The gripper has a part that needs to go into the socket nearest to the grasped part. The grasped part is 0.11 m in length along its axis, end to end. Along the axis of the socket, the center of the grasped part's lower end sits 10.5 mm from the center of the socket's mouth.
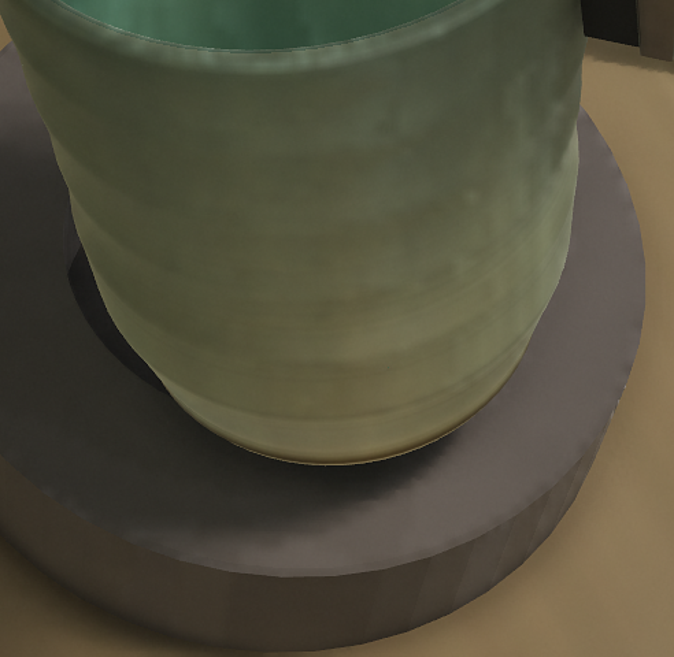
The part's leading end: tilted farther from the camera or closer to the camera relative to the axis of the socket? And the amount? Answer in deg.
closer, 1°

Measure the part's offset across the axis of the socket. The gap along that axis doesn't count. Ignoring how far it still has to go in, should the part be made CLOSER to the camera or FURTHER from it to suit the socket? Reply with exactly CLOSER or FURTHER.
FURTHER

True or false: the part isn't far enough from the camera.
True

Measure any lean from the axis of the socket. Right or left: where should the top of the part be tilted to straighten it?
right

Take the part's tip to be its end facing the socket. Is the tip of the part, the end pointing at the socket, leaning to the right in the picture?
Yes

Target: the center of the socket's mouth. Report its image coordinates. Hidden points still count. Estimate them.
[285, 241]

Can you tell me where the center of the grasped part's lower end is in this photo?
[341, 311]

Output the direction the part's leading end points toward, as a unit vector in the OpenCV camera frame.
[0.07, 0.55, 0.83]

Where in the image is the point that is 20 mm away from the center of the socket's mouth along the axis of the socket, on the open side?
[296, 175]

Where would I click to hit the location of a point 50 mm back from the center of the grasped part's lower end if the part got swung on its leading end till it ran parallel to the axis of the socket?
[379, 134]

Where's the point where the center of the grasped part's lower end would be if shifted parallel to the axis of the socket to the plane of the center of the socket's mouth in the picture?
[334, 344]
